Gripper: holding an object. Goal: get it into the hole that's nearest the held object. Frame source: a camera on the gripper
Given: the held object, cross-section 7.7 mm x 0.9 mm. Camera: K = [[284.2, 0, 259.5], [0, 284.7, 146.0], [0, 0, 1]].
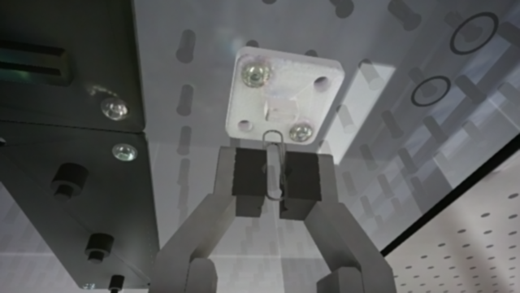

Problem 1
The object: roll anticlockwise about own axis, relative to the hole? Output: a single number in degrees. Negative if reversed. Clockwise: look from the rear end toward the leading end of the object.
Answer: 12

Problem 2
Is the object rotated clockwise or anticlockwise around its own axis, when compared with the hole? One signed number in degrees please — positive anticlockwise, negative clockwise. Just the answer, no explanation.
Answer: 12
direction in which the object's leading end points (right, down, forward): [0.02, -0.64, 0.77]
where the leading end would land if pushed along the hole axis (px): [271, 125]
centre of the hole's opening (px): [282, 116]

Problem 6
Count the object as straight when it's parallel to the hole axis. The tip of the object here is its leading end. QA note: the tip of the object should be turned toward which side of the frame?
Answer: Left
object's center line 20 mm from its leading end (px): [273, 166]

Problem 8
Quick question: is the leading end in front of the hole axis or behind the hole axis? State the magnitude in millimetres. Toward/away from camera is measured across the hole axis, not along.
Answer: 3.8 mm behind

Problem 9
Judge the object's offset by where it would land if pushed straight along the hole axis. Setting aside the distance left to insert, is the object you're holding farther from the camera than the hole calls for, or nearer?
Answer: Farther

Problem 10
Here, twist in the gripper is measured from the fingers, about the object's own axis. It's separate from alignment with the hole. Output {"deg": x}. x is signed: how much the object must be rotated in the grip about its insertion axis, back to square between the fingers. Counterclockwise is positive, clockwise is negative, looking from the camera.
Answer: {"deg": -6}

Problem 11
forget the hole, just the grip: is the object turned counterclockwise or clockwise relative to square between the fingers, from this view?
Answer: counterclockwise

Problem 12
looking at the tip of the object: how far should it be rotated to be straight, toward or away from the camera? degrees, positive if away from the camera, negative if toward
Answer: -8°

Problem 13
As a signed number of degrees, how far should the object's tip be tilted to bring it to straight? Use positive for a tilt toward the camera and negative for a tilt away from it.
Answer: +8°
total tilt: 8°
